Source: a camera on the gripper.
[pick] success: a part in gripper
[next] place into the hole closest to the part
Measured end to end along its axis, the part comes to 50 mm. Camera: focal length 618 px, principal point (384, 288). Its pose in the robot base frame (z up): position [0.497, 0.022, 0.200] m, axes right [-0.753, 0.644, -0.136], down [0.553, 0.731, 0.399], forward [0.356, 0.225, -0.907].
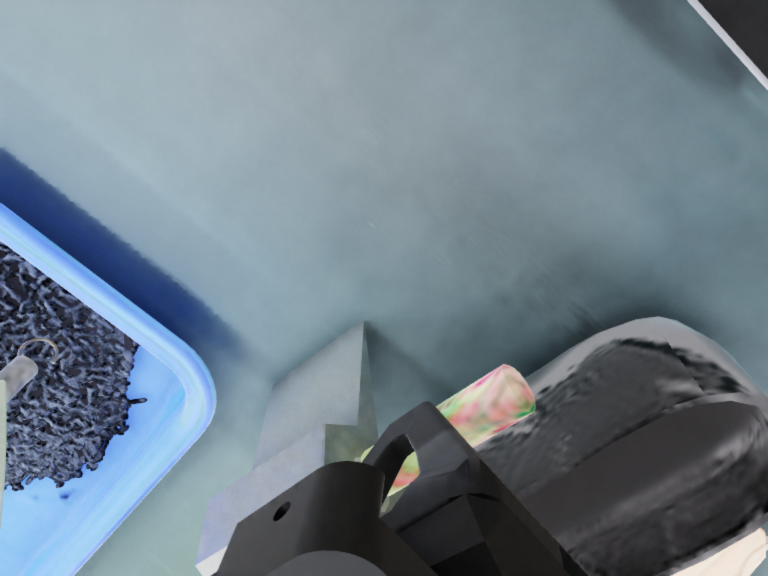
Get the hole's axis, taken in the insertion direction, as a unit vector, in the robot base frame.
[1.00, 0.00, 0.00]
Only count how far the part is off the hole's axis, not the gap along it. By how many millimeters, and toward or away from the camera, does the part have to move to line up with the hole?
3 mm toward the camera.
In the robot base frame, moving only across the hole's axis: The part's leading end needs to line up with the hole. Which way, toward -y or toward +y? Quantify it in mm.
0 mm
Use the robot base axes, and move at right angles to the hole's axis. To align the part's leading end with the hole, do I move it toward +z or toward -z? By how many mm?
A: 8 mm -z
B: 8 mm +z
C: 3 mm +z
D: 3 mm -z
C
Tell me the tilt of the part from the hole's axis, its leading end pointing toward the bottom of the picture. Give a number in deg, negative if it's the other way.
0.2
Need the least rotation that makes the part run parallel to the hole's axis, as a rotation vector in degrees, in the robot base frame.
[0, 0, 0]
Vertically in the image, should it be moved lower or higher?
Lower
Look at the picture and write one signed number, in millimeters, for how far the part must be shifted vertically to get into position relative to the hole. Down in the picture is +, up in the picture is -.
+2 mm
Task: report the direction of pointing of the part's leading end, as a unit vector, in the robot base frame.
[1.00, 0.01, 0.00]
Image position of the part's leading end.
(374, 474)
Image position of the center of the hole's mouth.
(370, 484)
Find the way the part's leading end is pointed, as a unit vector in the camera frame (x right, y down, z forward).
[-0.75, 0.56, 0.36]
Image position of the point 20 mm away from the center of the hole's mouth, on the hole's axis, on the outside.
(426, 451)
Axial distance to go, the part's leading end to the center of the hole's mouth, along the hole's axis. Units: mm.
1 mm
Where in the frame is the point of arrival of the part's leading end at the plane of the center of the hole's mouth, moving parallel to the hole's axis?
(371, 476)
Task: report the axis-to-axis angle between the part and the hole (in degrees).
0.3
